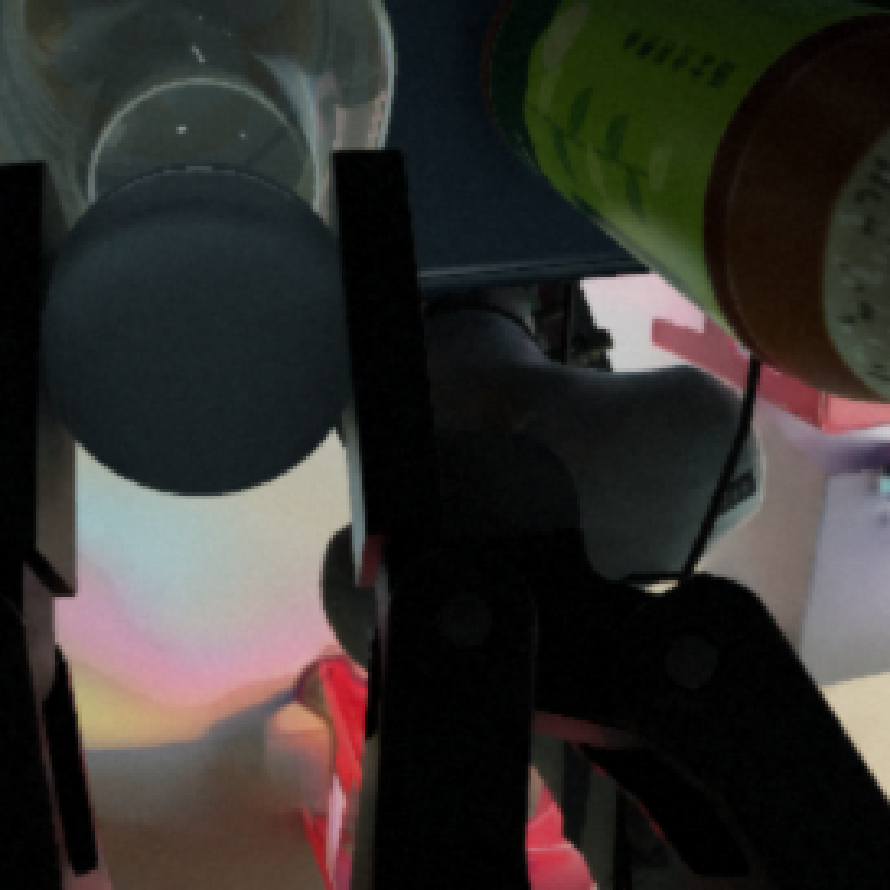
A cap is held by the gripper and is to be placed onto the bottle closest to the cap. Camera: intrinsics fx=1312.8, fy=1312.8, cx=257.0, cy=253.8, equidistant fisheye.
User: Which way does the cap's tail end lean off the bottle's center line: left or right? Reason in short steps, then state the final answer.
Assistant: Leading end at x=200, y=303
10 mm back along its center line: x=199, y=340
If it were straight, that would be at x=205, y=340
The difference has a component of 5.9 px left
At about 10.68 px/mm, that's 5.9 / 10.68 = 0.6 mm
Its tail end leans asin(0.6 / 10) = 3° that way, so its leading end points right
Answer: Left

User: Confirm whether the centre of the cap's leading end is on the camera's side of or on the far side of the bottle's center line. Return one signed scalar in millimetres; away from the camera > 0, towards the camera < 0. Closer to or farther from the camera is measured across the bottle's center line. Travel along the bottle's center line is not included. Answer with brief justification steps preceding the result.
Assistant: Leading end at x=200, y=303, bottle at x=199, y=191
Gap along the axis ≈ 2.4 mm
Pushed straight on, it lands at x=199, y=295
Its miss has a component of 103.1 px away from the camera
Scale that way ≈ 9.42 px/mm
Offset = 103.1 / 9.42 = 10.9 mm
Answer: 10.9
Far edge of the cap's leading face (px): x=222, y=436
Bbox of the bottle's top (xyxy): [75, 70, 321, 306]
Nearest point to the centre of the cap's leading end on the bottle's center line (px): x=201, y=197
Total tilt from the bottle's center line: 3 deg
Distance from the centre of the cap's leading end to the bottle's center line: 11.1 mm
